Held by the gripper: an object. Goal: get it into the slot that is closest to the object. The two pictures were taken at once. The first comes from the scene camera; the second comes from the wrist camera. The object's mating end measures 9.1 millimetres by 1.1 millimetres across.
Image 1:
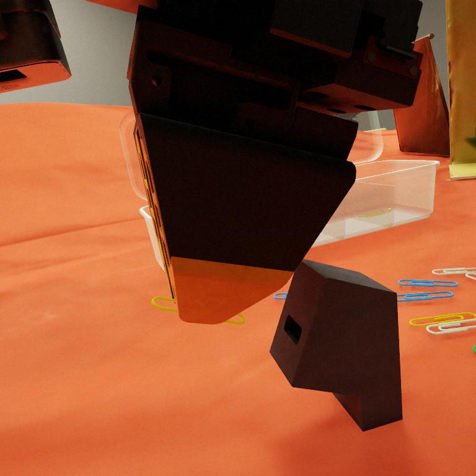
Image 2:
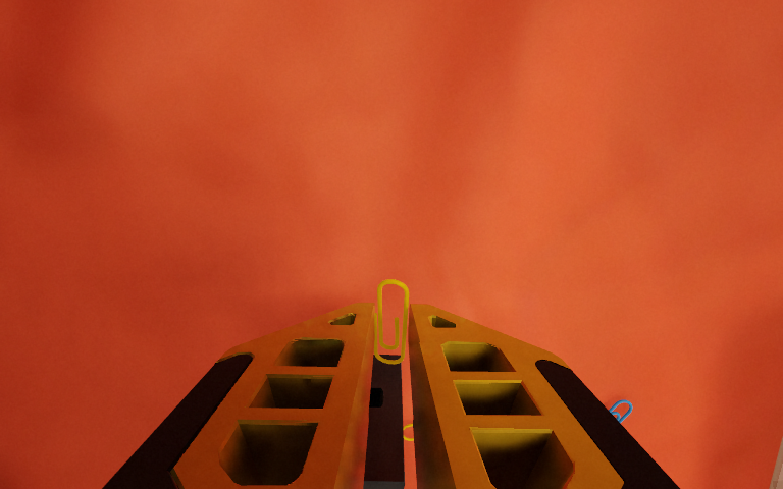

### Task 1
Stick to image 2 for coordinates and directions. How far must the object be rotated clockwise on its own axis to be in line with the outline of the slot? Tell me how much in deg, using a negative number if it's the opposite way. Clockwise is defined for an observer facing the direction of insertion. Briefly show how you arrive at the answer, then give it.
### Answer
Across its leading end, its midline runs from (378, 361) to (400, 364)
Matched to the slot, that would run from (377, 363) to (400, 363)
So it's rolled about 10° clockwise
=> -10
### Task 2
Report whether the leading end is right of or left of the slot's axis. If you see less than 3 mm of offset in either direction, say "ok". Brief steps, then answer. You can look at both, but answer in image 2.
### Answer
Leading end at (389, 363), slot at (361, 396)
Gap along the axis ≈ 15.7 mm
Pushed straight in, it lands at (386, 390)
Its miss has a component of 24.5 px right
Scale that way ≈ 3.16 px/mm
Offset = 24.5 / 3.16 = 7.8 mm
=> right
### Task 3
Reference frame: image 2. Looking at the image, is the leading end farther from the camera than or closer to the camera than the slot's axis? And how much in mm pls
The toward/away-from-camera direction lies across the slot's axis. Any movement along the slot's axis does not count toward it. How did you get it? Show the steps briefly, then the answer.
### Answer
Image 2: leading end at (389, 363), slot at (361, 396)
Image 1: leading end at (244, 319), slot at (292, 329)
Let g be the gap along the axis, d the offset away from image 2's camera, and s the offset to the right in image 2
s ≈ 7.7 mm
In image 2 it looks 9.2 mm out along the axis: 0.47 g + 0.88 d - 0.06 s = 9.2
In image 1 it looks 17.7 mm out along the axis: 0.9 g + 0.16 d + 0.41 s = 17.7
Solving: g = 15.7 mm, d = 2.6 mm
=> farther, 2.6 mm
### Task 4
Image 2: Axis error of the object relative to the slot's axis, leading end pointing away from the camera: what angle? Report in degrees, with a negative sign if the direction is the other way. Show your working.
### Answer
Leading end at (389, 363)
30 mm back along its center line: (389, 293)
If it were straight, that would be at (396, 292)
The difference has a component of 1.3 px closer to the camera
At about 3.07 px/mm, that's 1.3 / 3.07 = 0.4 mm
Its tail end leans asin(0.4 / 30) = 1° that way, so its leading end points farther from the camera
=> 1
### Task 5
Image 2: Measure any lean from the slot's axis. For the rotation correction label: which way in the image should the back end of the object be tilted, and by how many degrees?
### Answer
Right, 3°
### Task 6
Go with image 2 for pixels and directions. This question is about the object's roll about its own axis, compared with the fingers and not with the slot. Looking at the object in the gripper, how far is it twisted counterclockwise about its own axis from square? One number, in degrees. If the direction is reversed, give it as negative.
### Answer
-10
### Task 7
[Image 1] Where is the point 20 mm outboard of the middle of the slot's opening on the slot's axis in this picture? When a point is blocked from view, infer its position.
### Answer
(240, 319)
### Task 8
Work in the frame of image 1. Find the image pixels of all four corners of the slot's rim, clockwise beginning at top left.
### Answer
(288, 313), (302, 329), (297, 346), (283, 328)
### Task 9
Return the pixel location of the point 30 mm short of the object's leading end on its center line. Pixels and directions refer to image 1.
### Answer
(165, 305)
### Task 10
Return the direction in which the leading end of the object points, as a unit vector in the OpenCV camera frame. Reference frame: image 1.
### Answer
[0.91, 0.22, 0.34]
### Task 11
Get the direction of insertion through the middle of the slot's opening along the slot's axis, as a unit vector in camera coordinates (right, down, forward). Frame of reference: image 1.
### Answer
[0.93, 0.23, 0.28]
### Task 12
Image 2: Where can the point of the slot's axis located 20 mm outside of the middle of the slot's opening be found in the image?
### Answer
(362, 360)
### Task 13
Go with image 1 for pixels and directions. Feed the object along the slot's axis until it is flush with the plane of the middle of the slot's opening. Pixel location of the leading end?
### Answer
(283, 326)
